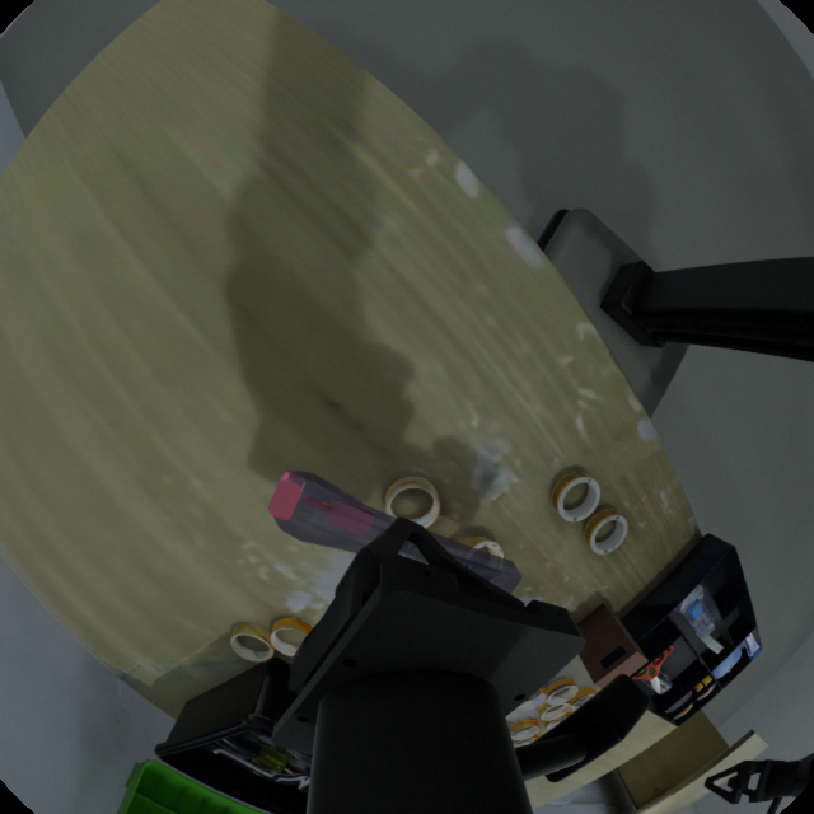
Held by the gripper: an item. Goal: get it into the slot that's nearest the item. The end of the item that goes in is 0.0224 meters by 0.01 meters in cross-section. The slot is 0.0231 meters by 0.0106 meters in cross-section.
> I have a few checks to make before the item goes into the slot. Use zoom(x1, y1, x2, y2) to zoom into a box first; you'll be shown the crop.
zoom(350, 440, 660, 750)
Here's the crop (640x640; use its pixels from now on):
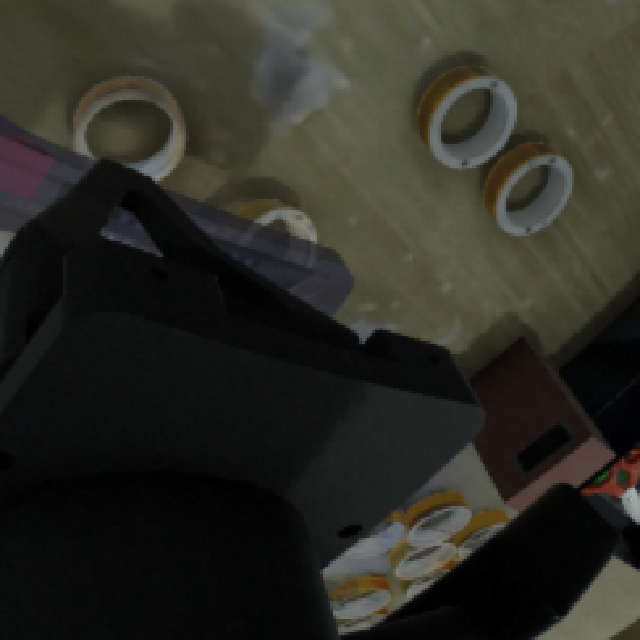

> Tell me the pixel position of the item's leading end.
x=338, y=292

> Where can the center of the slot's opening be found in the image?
x=542, y=447

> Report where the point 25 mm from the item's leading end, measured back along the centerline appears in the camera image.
x=268, y=271

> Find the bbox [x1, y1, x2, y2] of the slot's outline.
[515, 421, 571, 474]

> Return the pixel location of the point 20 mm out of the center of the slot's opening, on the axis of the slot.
x=523, y=433

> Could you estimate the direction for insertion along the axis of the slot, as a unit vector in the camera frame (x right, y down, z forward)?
[0.71, 0.68, 0.19]

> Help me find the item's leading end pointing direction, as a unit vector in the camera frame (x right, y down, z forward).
[0.88, 0.43, 0.20]

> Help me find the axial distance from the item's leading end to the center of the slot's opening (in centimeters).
14.8

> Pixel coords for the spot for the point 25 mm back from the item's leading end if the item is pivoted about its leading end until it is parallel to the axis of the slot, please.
x=285, y=250

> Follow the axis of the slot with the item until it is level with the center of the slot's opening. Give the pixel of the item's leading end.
x=543, y=448

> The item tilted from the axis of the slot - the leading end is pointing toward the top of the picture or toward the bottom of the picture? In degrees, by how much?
17° up

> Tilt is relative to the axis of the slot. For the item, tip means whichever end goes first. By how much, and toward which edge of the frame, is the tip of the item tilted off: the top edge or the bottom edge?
17° toward the top edge

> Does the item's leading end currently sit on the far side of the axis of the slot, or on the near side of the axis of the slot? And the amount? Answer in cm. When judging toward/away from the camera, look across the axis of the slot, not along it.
0.0 cm

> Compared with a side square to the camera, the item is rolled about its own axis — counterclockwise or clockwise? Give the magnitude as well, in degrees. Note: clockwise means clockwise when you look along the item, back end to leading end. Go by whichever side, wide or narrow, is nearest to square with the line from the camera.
30° clockwise

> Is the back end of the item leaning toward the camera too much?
No

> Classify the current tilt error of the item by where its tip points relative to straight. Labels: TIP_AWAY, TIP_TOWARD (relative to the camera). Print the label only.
TIP_TOWARD
